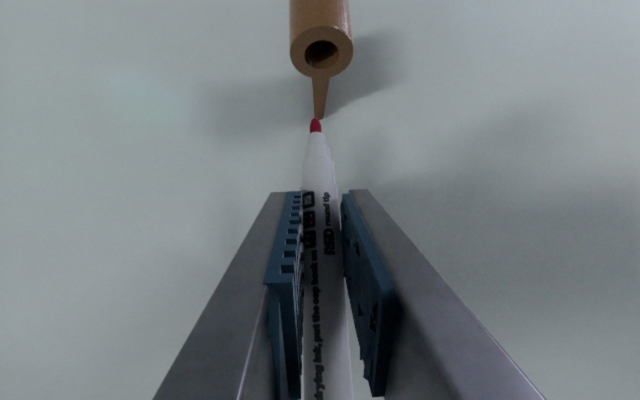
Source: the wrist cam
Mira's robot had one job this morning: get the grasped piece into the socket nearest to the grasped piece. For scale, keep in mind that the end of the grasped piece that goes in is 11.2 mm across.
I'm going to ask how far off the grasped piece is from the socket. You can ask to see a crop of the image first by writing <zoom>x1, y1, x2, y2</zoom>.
<zoom>140, 0, 410, 270</zoom>
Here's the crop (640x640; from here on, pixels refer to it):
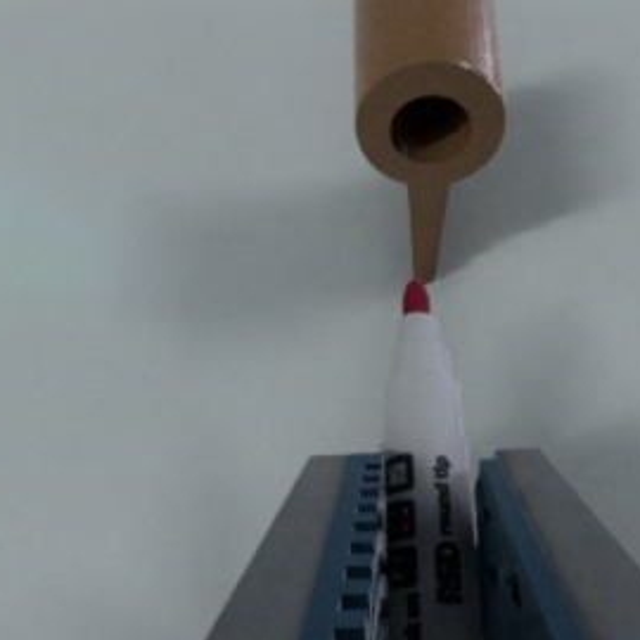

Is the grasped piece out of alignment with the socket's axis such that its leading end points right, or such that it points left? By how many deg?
0°

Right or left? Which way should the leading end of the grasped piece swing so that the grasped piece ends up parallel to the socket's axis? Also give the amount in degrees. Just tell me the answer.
0°

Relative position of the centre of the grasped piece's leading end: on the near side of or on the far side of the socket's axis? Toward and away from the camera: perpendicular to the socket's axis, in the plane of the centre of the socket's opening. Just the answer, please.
far side

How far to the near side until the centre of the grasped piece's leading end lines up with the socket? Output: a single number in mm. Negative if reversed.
2.9

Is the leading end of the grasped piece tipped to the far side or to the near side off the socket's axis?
far side
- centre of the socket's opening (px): (430, 131)
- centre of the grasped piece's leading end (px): (415, 280)
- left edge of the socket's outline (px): (389, 134)
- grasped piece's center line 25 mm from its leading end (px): (422, 434)
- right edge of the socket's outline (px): (471, 129)
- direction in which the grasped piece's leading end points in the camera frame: [-0.05, -0.95, 0.30]
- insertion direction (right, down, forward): [-0.04, -0.97, 0.25]
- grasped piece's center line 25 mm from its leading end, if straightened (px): (421, 437)
